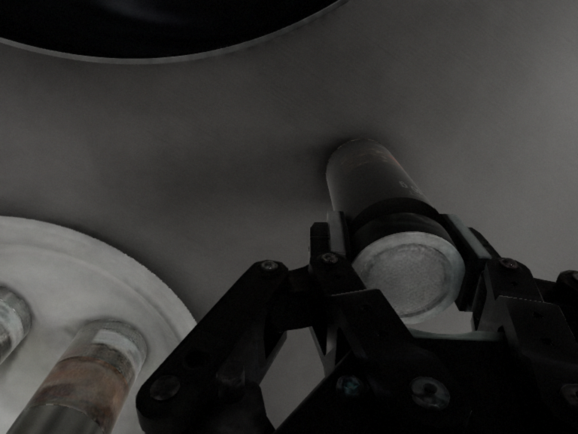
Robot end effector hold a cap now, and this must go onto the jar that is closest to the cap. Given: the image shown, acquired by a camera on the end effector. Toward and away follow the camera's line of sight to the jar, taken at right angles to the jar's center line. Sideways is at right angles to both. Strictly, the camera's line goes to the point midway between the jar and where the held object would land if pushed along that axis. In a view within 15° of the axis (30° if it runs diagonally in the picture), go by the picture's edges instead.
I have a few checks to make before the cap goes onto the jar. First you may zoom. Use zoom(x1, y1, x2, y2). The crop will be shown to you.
zoom(280, 160, 510, 390)
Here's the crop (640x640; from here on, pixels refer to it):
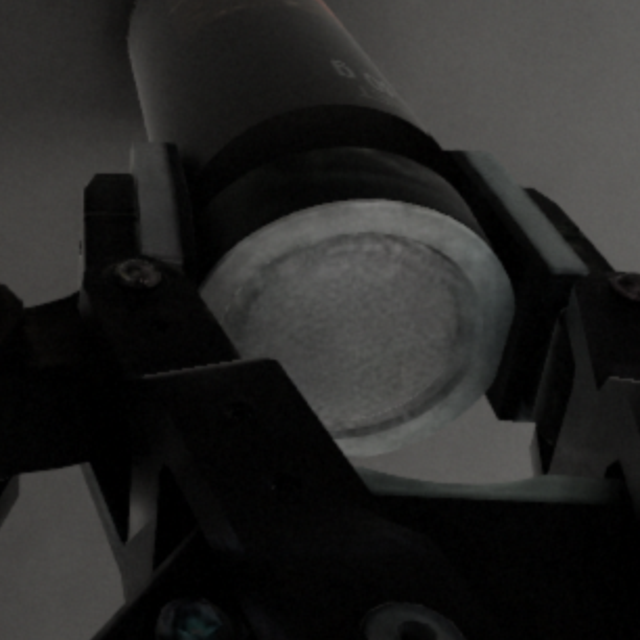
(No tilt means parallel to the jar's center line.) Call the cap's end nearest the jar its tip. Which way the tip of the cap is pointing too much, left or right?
It points too much to the right.
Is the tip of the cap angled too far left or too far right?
Too far right
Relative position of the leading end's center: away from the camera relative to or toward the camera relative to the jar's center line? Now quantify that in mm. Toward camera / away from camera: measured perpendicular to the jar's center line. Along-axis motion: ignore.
away, 1 mm
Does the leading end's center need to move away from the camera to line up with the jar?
no
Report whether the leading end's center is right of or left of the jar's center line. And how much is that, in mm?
left, 2 mm
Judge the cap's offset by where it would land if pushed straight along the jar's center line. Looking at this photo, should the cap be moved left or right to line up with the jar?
It should be moved right.
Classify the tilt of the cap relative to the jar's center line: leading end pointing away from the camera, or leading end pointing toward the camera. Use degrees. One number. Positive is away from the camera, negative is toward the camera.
-5
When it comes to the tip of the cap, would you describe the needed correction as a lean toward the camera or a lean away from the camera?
Away
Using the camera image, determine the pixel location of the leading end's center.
(325, 279)
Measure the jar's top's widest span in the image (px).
294 px
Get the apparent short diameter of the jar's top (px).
246 px
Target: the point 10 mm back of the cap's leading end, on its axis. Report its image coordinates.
(342, 327)
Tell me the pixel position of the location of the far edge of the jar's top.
(371, 346)
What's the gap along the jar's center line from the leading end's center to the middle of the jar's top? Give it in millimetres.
9 mm
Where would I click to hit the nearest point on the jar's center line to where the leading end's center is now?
(336, 270)
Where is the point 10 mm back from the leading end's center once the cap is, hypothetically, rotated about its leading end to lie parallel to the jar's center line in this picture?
(344, 321)
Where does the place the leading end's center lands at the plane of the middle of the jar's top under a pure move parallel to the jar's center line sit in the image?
(310, 247)
